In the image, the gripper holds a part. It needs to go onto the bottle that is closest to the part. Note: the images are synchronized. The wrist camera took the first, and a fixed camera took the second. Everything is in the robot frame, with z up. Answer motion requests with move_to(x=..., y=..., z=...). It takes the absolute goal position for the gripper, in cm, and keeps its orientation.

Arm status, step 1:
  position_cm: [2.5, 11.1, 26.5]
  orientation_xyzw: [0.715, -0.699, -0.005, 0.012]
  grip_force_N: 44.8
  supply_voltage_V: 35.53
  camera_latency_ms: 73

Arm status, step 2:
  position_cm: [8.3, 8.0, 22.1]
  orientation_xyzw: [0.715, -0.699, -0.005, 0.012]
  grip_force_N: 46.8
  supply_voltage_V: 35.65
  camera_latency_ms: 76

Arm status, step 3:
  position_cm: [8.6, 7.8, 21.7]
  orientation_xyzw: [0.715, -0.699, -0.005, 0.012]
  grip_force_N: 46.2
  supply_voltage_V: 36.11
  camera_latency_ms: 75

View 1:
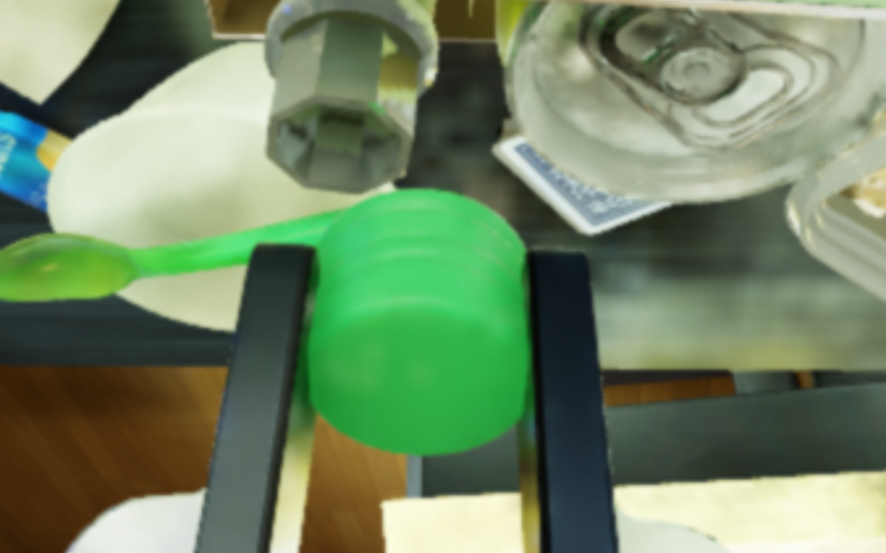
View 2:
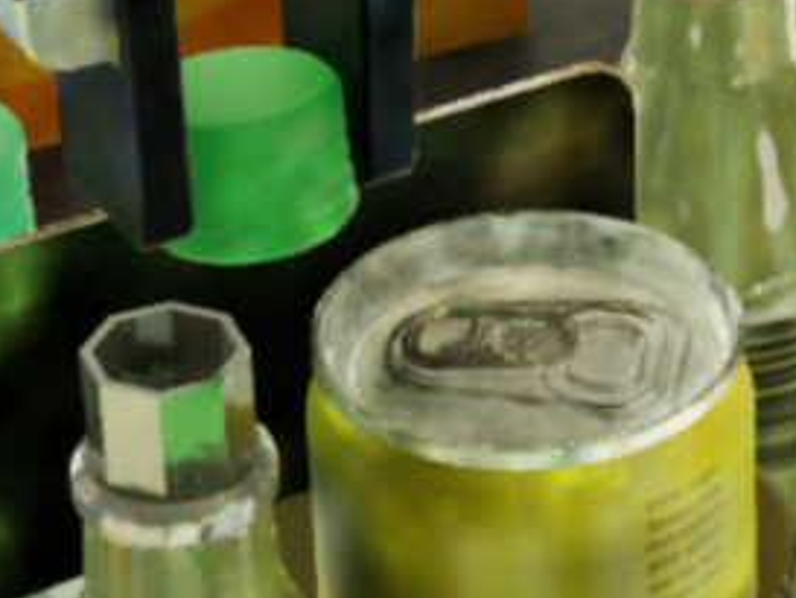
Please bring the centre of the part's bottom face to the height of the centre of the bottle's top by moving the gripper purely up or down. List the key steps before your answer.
Now at [8.6, 7.8, 21.7]
Move by [0.0, 0.0, -1.5]
x: 8.6 + 0.0 = 8.6
y: 7.8 + 0.0 = 7.8
z: 21.7 - 1.5 = 20.2
So: move_to(x=8.6, y=7.8, z=20.2)
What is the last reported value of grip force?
46.2 N
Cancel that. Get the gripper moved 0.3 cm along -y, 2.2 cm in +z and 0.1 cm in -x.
move_to(x=8.5, y=7.5, z=23.9)
